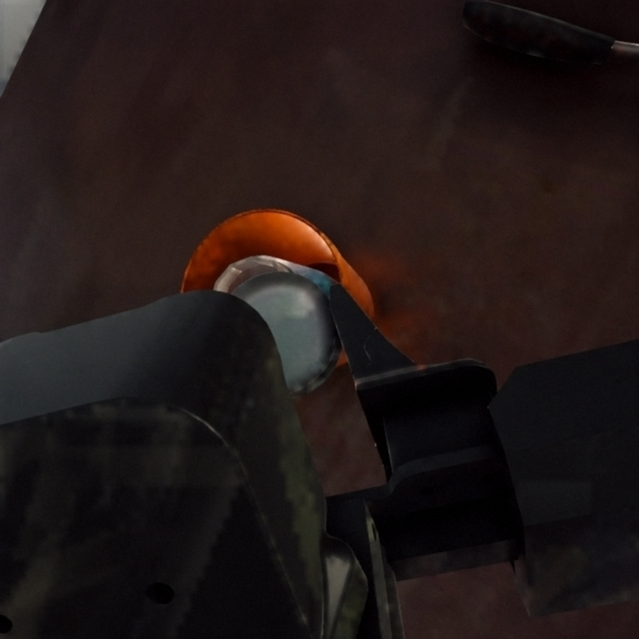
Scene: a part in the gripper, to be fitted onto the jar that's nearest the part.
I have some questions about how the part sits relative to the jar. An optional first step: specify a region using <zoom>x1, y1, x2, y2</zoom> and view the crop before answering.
<zoom>130, 170, 430, 470</zoom>
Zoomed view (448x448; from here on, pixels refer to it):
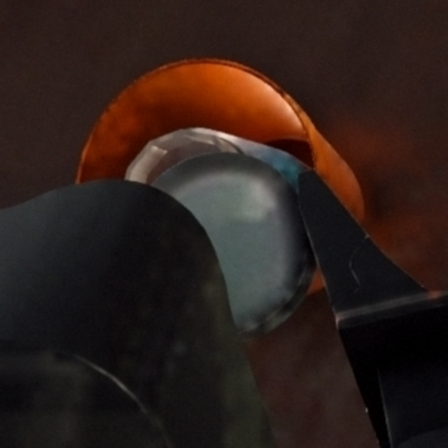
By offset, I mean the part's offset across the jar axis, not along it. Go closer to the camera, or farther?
Farther.
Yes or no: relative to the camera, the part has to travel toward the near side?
No
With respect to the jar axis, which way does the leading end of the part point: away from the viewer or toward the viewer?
away
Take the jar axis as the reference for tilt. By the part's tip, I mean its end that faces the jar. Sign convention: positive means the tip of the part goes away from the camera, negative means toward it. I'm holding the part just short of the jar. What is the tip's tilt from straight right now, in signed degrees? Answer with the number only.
6
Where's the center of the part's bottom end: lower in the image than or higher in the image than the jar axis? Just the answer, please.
lower
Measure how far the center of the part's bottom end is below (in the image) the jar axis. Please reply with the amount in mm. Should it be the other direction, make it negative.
11
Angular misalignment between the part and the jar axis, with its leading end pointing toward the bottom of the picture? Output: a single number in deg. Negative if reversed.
11
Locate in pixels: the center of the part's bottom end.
(229, 252)
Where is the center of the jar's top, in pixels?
(181, 198)
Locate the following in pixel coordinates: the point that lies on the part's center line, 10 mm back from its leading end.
(217, 242)
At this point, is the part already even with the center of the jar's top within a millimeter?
no
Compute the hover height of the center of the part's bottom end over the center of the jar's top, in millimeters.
13 mm
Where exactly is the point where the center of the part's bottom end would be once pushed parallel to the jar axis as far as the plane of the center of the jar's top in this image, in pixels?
(249, 255)
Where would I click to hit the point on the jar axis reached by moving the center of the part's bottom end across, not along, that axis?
(157, 192)
